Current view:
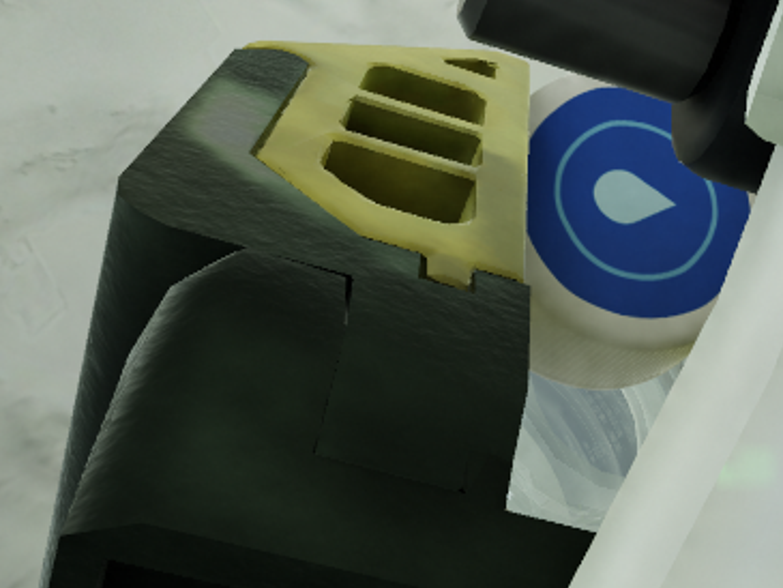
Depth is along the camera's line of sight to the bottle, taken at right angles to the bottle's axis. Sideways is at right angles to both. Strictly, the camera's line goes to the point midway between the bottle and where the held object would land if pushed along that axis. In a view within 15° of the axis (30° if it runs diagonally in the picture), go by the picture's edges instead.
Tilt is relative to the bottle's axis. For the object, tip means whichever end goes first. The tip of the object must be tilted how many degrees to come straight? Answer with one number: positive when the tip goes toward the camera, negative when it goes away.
+7°
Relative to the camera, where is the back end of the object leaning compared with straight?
Toward the camera
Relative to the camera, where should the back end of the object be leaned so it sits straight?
Away from the camera
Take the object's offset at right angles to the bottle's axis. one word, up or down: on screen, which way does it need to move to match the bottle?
down
